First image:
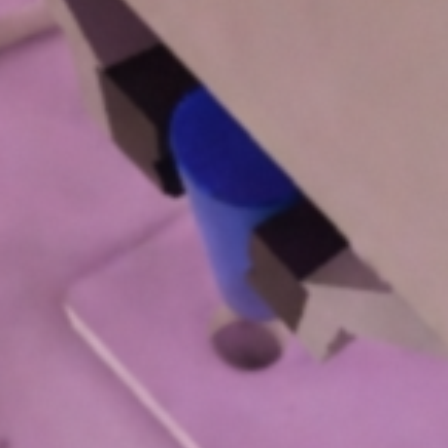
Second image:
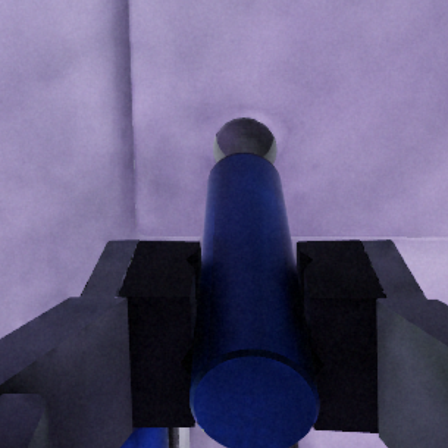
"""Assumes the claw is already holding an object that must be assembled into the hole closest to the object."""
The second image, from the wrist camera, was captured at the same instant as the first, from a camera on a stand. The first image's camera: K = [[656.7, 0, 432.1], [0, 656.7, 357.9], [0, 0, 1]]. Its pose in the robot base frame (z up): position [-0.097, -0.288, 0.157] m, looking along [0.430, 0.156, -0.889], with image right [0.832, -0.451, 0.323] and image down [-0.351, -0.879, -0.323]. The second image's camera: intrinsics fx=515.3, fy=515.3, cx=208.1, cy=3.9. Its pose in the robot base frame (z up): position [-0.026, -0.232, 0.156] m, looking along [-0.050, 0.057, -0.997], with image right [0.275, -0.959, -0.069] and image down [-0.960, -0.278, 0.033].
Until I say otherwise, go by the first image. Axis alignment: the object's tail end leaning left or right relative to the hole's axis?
Left

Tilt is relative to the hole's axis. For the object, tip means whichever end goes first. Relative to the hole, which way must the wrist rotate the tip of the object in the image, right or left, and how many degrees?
Left, 6 degrees

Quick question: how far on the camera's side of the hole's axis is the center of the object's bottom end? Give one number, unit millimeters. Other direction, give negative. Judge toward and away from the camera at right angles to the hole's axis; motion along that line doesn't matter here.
-0.4

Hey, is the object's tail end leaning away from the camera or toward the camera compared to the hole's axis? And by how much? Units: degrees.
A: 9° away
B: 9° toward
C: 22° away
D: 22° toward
B

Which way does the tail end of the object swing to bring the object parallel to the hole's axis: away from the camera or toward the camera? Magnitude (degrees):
9° away
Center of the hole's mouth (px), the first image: (249, 332)
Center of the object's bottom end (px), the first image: (262, 279)
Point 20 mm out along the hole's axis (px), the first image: (257, 294)
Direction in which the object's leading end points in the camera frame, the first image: [-0.21, 0.20, 0.96]
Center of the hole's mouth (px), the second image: (244, 149)
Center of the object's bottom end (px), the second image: (244, 185)
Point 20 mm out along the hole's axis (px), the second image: (244, 176)
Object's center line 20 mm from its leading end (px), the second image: (246, 247)
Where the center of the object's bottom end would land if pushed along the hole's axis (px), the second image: (244, 147)
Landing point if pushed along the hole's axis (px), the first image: (251, 331)

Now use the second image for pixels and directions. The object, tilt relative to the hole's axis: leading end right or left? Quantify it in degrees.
1° left
